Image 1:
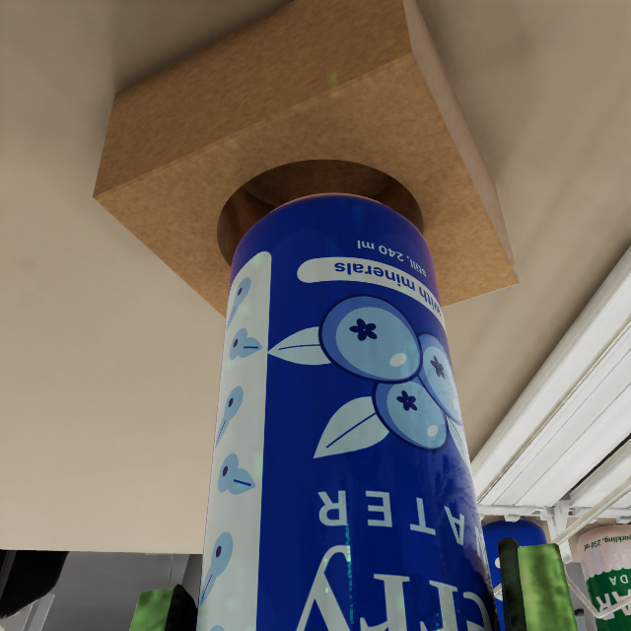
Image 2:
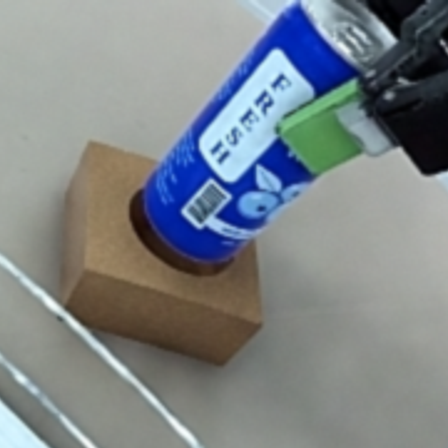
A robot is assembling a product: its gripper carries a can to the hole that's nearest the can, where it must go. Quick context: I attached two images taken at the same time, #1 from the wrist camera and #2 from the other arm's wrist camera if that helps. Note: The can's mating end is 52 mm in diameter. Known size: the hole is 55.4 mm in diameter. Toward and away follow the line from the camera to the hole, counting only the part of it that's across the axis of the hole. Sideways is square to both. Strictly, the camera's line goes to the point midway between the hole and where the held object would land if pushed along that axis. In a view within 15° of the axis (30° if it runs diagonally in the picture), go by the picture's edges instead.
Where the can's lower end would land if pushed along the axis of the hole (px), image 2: (180, 230)
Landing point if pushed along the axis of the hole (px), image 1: (330, 238)
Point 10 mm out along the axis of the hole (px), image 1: (321, 266)
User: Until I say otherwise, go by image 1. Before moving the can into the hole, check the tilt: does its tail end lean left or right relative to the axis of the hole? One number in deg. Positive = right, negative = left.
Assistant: -1
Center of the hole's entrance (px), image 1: (320, 237)
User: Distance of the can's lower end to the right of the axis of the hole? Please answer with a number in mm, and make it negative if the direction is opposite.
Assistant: +2.6
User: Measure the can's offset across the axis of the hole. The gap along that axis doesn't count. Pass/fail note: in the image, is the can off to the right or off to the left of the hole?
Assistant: Off to the right
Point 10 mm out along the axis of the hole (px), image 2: (191, 215)
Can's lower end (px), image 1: (331, 262)
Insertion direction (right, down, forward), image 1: [-0.03, -0.81, 0.59]
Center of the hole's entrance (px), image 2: (183, 228)
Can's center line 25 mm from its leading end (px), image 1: (334, 334)
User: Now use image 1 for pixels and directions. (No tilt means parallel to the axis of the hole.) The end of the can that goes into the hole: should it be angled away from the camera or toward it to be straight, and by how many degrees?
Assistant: Toward the camera, 6°
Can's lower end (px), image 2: (187, 220)
